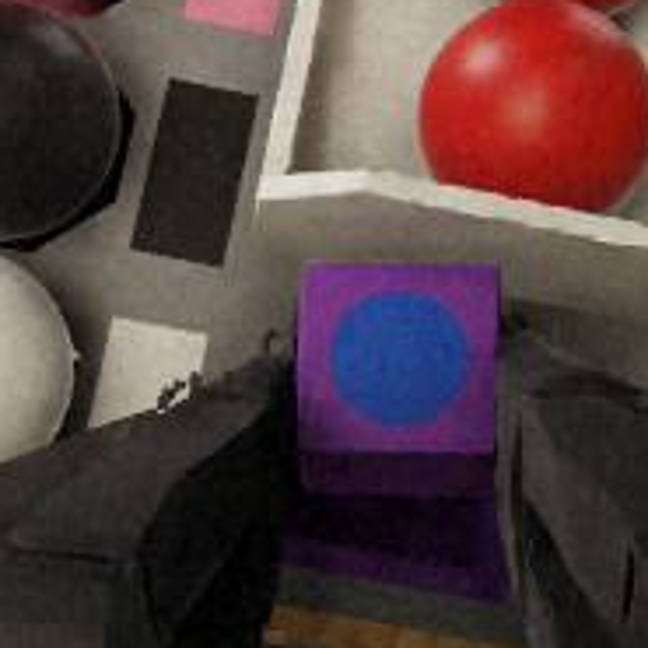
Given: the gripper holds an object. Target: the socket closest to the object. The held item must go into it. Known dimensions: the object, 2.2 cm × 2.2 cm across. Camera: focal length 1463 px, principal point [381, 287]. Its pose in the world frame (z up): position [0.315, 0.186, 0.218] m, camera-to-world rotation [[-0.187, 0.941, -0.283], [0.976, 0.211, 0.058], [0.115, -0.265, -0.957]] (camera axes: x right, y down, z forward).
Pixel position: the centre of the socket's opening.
[397, 453]

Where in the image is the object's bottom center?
[400, 406]

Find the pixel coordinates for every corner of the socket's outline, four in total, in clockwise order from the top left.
[317, 336], [512, 378], [479, 573], [276, 531]

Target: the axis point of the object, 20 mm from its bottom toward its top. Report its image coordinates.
[398, 361]

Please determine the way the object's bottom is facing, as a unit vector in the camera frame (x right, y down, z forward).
[0.02, 0.33, 0.94]

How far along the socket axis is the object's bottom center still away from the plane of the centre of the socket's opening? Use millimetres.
Unclear when looking along the axis: roughly 0 to 19 mm. A look from the side would settle it.

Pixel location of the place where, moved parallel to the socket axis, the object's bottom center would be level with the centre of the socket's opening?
[395, 414]

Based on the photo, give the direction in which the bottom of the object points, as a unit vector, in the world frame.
[0.04, 0.14, -0.99]

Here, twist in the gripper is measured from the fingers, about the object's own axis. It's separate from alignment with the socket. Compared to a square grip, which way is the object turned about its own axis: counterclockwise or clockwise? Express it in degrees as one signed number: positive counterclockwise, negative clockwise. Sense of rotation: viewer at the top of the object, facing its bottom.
-1.5

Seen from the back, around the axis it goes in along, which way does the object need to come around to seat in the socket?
Clockwise

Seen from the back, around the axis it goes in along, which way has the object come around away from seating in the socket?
Counterclockwise

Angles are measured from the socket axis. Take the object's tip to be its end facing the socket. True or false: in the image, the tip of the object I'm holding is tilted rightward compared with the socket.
True

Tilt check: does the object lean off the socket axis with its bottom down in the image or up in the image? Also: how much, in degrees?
down, 3.6°

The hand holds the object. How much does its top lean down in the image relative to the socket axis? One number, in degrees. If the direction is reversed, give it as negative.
-3.6

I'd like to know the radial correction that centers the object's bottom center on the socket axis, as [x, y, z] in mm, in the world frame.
[4.8, 1.2, 0.0]

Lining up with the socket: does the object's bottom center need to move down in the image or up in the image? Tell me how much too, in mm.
down, 4.9 mm

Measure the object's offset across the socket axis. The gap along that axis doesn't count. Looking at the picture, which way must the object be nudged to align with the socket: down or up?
Down

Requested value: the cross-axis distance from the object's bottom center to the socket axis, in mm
4.9 mm

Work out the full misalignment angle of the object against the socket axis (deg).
8.5°
